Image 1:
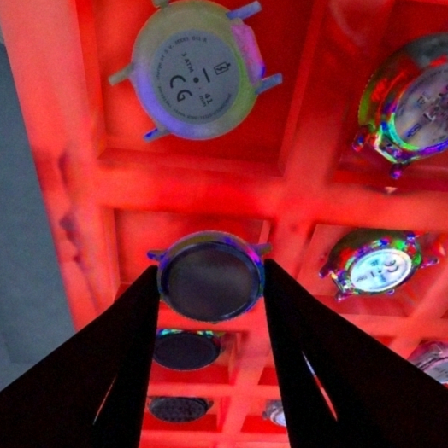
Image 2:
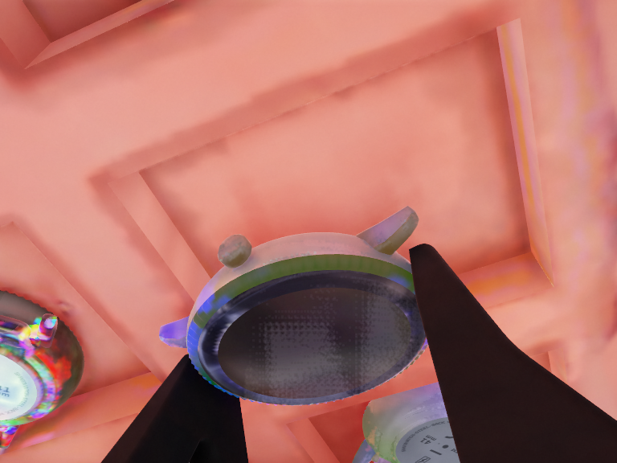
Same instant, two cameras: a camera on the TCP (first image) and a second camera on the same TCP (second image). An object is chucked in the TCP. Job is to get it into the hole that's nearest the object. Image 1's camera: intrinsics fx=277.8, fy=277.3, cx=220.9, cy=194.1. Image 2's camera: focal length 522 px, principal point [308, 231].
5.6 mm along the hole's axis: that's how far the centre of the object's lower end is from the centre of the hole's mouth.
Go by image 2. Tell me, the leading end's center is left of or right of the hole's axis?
left

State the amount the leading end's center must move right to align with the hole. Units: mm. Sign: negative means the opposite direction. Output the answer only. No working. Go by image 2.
10

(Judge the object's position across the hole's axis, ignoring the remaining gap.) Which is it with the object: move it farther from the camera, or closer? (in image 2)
Move it closer to the camera, 8 mm.

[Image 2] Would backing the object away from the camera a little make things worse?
Yes

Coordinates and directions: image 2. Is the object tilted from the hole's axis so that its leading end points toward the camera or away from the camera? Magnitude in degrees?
toward, 8°

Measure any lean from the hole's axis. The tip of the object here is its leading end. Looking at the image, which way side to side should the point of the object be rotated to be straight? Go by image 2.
Right

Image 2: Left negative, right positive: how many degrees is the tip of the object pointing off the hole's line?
-3°

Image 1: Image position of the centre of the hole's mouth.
[185, 264]

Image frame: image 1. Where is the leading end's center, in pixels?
[211, 267]

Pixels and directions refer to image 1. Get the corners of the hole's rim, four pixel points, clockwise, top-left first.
[100, 206], [272, 220], [250, 309], [113, 301]

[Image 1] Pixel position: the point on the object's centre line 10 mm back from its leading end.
[211, 283]

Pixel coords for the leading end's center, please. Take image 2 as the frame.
[308, 298]

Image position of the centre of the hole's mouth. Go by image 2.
[353, 239]

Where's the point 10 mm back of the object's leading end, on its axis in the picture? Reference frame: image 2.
[314, 344]

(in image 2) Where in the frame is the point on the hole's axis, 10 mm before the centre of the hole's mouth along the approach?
[361, 276]

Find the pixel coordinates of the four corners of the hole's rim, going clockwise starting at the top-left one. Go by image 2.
[101, 182], [520, 15], [557, 285], [250, 378]

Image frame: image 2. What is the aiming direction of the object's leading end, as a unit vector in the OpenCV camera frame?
[-0.12, -0.69, 0.71]

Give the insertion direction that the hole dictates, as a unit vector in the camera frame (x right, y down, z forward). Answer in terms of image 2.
[-0.06, -0.60, 0.80]

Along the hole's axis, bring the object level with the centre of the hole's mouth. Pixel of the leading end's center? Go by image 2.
[306, 278]

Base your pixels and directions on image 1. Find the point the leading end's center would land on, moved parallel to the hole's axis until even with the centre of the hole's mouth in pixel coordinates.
[211, 258]
